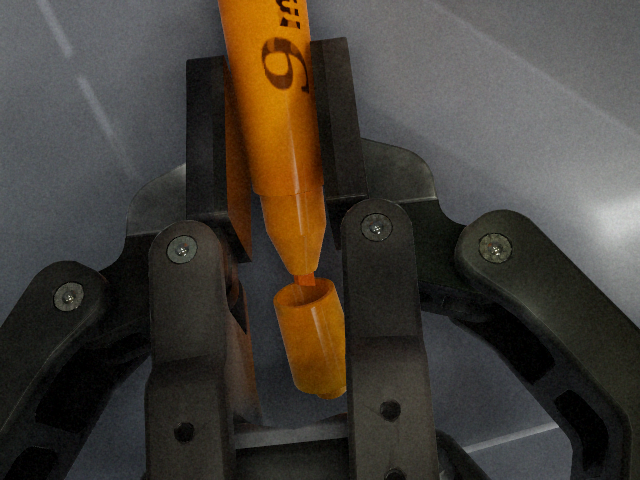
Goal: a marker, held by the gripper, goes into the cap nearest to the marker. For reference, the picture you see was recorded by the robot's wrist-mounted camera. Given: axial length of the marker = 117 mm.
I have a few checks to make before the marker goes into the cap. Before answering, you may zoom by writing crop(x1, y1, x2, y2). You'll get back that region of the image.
crop(190, 160, 410, 380)
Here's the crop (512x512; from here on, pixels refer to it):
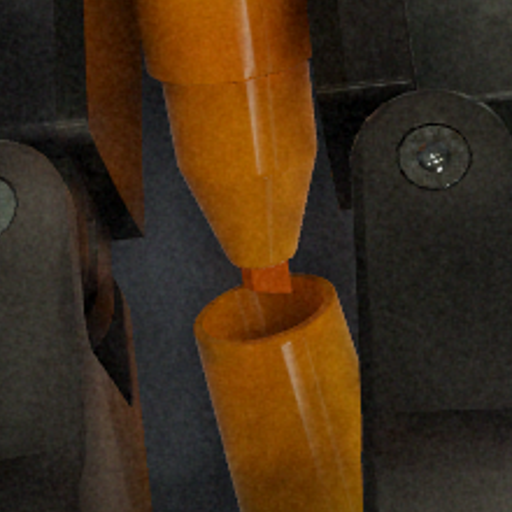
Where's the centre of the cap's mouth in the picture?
(263, 308)
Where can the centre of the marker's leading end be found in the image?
(273, 296)
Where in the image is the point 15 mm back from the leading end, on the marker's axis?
(253, 161)
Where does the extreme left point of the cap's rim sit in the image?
(202, 326)
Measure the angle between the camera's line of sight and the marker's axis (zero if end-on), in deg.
64
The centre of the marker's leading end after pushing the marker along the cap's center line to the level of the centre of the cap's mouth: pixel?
(283, 331)
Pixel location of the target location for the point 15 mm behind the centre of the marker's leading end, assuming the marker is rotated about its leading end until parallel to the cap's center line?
(235, 165)
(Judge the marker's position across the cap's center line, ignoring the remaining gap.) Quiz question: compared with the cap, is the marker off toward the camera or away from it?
Toward it
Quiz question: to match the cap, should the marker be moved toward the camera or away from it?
Away from it
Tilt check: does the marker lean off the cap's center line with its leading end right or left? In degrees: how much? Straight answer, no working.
7 degrees left
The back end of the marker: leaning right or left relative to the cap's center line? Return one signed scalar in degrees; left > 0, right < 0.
-7
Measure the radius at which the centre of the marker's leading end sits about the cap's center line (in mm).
6.7
